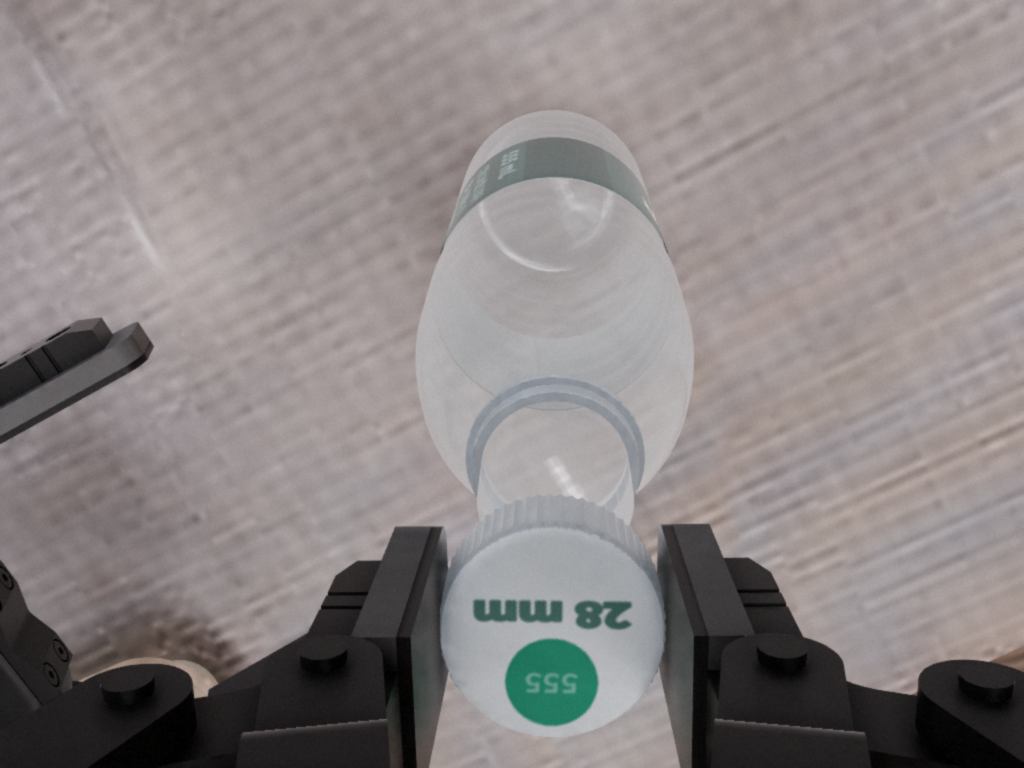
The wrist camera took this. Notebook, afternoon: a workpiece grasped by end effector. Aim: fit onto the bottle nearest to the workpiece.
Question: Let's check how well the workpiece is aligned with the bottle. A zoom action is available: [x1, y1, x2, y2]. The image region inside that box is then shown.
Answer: [320, 310, 770, 760]
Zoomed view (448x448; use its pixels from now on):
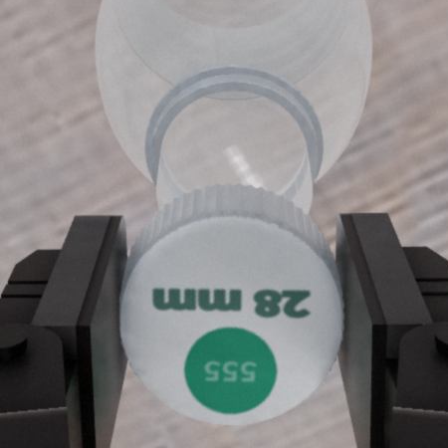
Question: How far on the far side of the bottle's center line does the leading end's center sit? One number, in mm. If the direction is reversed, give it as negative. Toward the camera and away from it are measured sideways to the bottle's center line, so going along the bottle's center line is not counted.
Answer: +2
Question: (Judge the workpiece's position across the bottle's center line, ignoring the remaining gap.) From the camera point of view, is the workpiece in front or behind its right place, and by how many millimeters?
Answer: Behind, 2 mm
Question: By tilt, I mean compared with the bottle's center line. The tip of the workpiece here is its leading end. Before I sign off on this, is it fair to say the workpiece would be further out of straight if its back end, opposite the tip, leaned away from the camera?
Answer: No
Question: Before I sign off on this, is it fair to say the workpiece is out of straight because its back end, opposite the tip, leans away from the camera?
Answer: No
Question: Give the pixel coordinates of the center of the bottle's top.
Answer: x=234, y=192
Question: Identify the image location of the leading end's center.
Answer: x=230, y=286
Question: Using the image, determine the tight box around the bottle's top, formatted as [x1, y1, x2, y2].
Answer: [156, 119, 313, 260]
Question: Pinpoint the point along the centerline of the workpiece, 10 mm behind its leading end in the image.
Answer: x=231, y=311
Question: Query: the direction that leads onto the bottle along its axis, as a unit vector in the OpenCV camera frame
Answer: [0.03, -0.36, 0.93]
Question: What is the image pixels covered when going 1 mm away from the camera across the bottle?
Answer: 5.4
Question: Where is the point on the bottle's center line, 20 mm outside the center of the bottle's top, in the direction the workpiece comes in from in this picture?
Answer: x=235, y=252
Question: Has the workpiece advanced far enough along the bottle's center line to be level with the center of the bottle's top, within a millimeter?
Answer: no
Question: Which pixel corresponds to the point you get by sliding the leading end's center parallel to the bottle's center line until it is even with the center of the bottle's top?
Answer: x=230, y=200
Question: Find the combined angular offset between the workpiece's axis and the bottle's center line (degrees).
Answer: 11°
